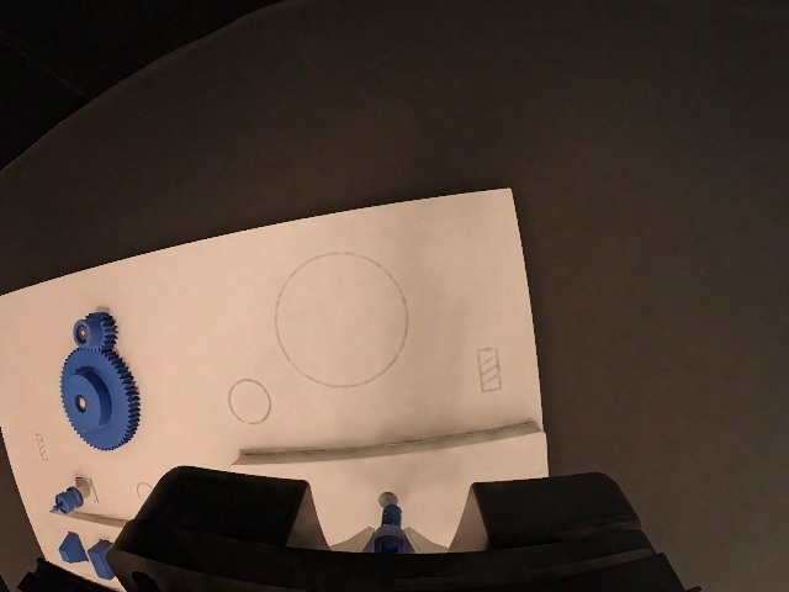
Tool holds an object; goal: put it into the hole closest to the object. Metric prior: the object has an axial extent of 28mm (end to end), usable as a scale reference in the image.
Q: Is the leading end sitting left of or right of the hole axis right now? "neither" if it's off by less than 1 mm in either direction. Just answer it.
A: Right
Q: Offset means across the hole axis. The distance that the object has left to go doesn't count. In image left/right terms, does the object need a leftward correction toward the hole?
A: Yes
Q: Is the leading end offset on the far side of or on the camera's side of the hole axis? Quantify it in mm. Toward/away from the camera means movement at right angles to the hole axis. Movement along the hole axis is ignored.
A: Far side, 0.5 mm
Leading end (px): (392, 511)
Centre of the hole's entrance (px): (387, 500)
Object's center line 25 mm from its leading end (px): (388, 543)
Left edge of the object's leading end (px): (382, 510)
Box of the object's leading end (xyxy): [382, 503, 401, 519]
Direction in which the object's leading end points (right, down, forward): [0.05, -0.02, 1.00]
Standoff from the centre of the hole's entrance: 8.8 mm
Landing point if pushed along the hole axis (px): (393, 502)
